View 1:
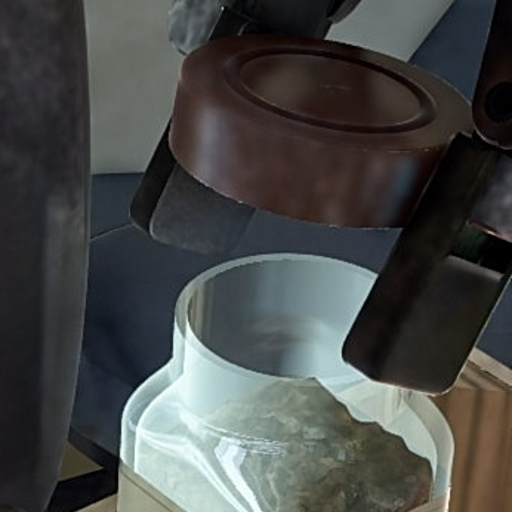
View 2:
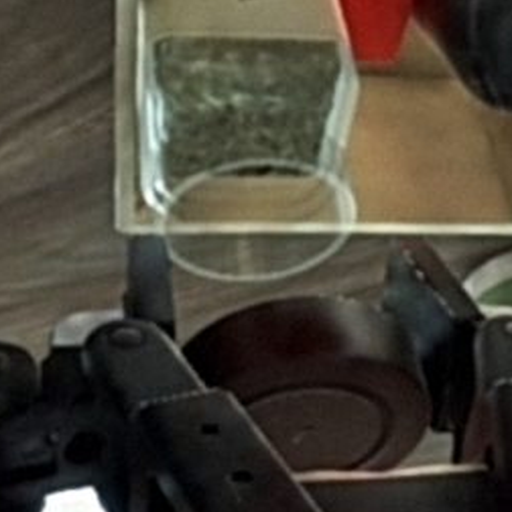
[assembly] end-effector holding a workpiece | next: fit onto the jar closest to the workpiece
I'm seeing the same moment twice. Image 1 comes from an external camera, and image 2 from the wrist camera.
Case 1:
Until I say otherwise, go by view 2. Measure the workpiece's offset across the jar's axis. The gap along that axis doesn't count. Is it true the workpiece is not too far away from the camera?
No

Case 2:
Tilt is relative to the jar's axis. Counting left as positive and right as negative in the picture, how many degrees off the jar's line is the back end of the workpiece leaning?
-1.7°

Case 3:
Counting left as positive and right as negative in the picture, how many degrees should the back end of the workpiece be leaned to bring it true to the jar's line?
1.7°

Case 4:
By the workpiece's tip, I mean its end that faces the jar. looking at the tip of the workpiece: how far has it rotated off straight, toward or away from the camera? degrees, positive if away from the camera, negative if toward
+10.3°

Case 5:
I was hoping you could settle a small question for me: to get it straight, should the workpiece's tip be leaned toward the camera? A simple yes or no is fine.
Yes

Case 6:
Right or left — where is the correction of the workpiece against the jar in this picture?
Left

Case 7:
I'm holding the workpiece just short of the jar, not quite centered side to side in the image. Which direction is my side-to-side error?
Rightward.
